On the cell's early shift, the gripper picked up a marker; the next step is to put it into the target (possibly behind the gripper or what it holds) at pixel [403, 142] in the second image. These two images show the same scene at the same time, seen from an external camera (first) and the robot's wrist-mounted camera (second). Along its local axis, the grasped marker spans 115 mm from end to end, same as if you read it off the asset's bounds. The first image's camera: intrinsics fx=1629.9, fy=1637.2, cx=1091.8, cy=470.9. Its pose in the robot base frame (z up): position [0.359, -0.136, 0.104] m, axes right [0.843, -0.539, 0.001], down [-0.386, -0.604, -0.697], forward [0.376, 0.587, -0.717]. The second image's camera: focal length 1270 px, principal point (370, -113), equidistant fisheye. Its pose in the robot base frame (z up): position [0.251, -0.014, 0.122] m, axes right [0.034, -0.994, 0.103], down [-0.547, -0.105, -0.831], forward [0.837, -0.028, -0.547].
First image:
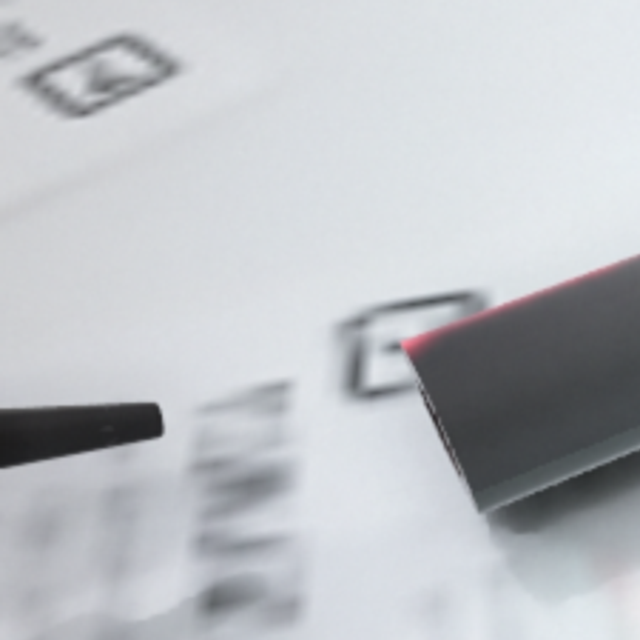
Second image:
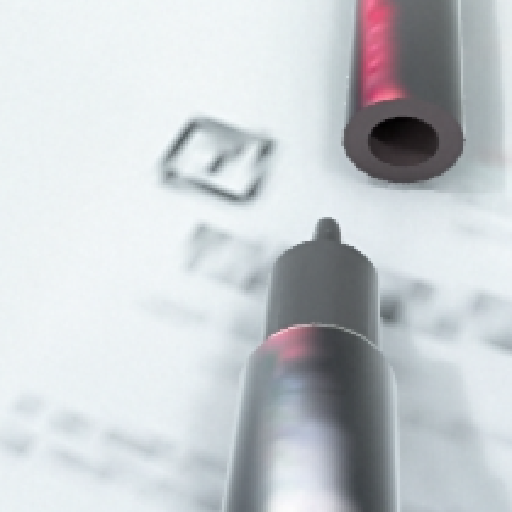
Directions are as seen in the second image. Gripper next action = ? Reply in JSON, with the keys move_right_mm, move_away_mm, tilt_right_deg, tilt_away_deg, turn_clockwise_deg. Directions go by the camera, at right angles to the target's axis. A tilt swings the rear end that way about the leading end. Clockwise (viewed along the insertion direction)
{"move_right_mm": 8.5, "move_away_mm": 4.4, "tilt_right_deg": -1, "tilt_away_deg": 19, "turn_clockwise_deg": 0}
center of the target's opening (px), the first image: (439, 429)
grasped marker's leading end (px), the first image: (161, 419)
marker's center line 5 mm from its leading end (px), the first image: (88, 428)
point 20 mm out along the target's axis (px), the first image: (184, 529)
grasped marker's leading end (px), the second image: (327, 226)
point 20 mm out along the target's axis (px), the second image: (400, 265)
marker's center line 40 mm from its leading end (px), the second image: (313, 459)
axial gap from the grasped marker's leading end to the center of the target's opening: 18 mm
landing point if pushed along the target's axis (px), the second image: (336, 113)
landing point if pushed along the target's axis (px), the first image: (393, 334)
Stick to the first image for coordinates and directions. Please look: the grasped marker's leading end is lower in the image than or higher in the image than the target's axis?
higher
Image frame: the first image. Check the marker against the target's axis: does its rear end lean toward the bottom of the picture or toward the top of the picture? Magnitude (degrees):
up, 14°
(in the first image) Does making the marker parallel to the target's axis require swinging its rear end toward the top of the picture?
no
